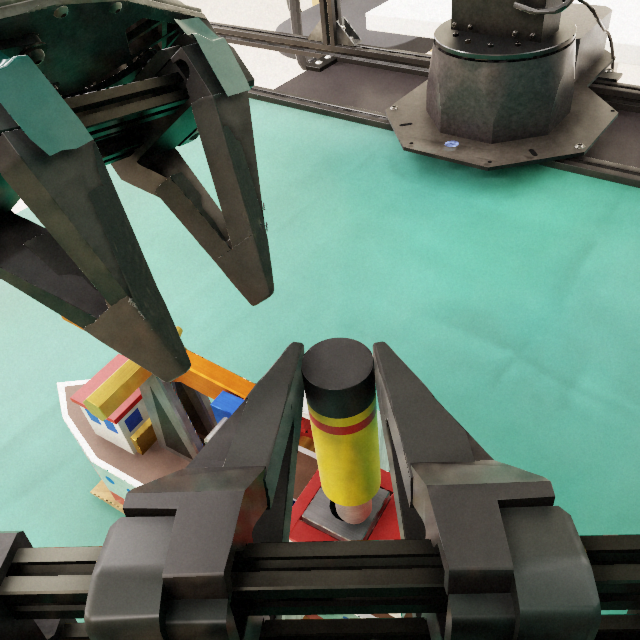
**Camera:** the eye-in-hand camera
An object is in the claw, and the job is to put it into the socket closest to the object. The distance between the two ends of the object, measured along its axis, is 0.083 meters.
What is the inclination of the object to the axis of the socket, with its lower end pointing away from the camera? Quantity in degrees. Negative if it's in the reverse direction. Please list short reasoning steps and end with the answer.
If it were straight, the object would be seen about 30° from end-on
It's seen about 31° from end-on
Its top leans 31 - 30 = 1° farther from the camera, so its lower end points closer to the camera
Answer: -1

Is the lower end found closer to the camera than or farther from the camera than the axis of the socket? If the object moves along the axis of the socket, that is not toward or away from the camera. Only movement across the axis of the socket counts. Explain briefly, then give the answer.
Lower end at [354, 510], socket at [348, 504]
Gap along the axis ≈ 2.0 mm
Pushed straight in, it lands at [354, 513]
Its miss has a component of 9.4 px closer to the camera
Scale that way ≈ 2.3 px/mm
Offset = 9.4 / 2.3 = 4.1 mm
Answer: Closer

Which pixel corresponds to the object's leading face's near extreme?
[356, 525]

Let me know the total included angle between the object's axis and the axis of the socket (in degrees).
1 degree
